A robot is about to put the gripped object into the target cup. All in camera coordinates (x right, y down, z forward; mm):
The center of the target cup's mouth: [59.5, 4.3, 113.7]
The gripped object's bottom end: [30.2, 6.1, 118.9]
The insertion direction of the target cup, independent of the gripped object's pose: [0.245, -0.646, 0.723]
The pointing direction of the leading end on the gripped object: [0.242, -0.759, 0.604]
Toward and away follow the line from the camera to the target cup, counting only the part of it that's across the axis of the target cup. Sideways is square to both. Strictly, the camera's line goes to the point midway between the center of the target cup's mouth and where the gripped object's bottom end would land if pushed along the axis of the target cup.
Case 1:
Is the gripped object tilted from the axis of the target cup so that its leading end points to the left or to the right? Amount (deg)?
Right, 3°

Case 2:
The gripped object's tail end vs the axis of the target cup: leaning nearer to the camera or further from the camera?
Further

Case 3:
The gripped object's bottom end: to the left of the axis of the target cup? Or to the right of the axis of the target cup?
Left
